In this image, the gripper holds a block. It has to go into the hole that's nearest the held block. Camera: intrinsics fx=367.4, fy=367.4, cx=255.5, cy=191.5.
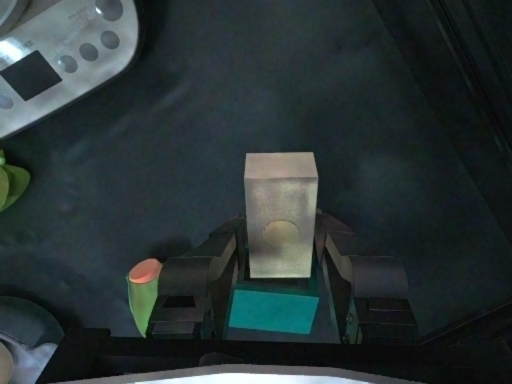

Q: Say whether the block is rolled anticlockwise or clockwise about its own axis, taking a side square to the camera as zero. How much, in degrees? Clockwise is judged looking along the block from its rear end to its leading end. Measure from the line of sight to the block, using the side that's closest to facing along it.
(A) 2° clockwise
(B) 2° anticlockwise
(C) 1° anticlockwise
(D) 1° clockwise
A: B

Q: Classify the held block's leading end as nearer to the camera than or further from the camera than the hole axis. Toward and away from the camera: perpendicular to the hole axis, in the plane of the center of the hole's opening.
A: Nearer

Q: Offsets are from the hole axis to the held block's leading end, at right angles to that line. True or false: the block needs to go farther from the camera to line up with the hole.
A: True

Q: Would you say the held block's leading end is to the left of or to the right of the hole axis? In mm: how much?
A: Right, 3.7 mm

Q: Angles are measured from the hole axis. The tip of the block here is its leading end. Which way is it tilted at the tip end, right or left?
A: right

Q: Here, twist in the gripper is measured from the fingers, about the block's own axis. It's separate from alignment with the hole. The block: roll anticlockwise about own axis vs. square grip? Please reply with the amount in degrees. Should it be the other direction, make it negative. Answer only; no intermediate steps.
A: 1
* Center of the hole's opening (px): [272, 267]
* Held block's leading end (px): [279, 262]
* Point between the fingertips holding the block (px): [279, 221]
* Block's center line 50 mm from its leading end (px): [280, 196]
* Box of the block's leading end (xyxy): [250, 248, 310, 278]
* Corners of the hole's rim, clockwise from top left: [245, 250], [300, 256], [302, 286], [242, 280]
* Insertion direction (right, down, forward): [-0.08, 0.81, 0.59]
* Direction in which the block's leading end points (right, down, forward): [0.03, 0.80, 0.60]
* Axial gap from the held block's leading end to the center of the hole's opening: 7.2 mm
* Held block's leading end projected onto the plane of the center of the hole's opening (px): [278, 270]
